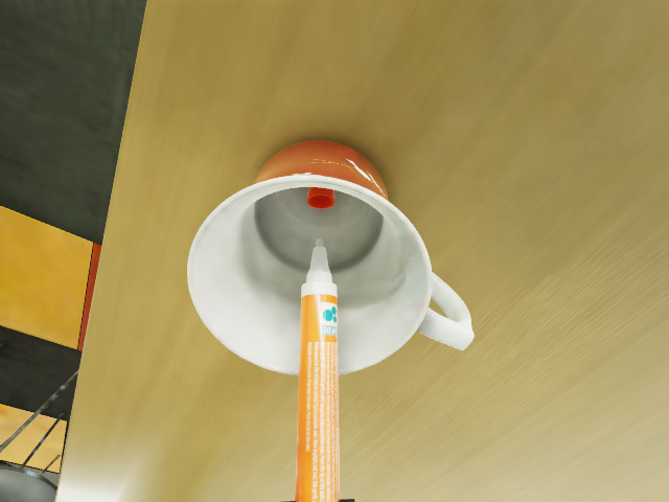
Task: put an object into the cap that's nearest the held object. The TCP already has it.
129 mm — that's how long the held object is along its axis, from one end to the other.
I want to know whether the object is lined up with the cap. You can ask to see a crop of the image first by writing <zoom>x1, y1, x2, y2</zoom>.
<zoom>240, 160, 370, 290</zoom>
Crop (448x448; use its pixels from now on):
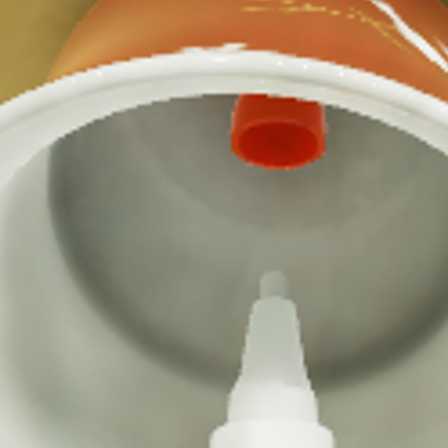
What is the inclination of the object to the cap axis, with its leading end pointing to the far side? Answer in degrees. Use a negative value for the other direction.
2
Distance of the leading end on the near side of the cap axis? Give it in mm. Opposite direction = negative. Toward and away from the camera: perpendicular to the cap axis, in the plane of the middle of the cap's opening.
2.4
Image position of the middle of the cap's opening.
[278, 144]
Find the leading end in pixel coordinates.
[273, 274]
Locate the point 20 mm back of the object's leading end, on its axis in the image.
[272, 404]
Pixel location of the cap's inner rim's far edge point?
[278, 165]
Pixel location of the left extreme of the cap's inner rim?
[237, 143]
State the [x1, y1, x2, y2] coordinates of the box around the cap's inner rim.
[238, 121, 318, 165]
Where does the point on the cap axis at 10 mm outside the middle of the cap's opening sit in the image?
[277, 200]
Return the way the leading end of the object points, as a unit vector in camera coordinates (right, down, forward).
[-0.01, -0.92, 0.40]
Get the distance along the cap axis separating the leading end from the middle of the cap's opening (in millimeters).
23.5 mm
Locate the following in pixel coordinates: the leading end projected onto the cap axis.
[275, 280]
